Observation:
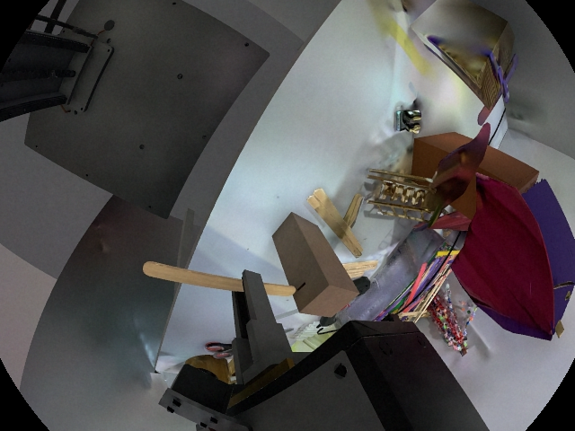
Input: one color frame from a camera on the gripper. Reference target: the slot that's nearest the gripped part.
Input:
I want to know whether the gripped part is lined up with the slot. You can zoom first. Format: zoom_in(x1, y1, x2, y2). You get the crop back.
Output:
zoom_in(220, 240, 320, 340)
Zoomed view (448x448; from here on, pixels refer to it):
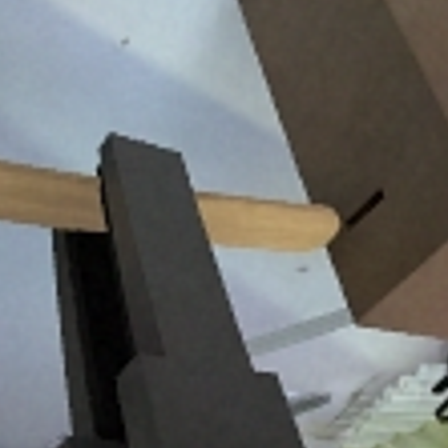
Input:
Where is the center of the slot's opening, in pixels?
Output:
(364, 210)
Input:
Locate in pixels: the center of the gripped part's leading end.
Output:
(334, 231)
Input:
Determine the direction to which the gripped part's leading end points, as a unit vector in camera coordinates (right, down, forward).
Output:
[0.75, 0.28, 0.59]
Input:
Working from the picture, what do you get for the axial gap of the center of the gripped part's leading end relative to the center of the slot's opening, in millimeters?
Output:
2.7
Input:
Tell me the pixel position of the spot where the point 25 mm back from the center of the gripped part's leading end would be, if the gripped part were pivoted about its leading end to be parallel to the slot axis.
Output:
(231, 205)
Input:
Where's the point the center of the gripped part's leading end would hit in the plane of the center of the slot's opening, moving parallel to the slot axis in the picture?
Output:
(344, 234)
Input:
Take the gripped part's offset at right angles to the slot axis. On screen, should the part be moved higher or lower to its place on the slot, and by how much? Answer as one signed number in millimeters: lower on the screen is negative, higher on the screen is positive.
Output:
+5.6 mm
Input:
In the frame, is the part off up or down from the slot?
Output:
down
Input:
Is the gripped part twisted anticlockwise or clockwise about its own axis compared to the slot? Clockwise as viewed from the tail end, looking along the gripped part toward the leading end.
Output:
Anticlockwise
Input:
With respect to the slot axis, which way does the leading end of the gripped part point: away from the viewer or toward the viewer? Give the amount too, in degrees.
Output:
3 degrees away
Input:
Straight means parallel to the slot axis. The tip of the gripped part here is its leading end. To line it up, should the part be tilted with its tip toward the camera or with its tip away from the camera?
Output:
Tilt it 3° with its tip toward the camera.
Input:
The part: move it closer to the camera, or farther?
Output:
Closer
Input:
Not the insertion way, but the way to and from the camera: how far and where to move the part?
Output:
3.8 mm closer to the camera
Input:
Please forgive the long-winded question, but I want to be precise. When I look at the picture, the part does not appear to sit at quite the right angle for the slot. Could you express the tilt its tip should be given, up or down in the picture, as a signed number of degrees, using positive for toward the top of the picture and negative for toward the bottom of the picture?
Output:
-7°
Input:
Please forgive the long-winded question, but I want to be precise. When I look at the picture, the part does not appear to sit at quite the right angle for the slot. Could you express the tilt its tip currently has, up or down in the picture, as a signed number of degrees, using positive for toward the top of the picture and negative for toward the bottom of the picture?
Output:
+7°
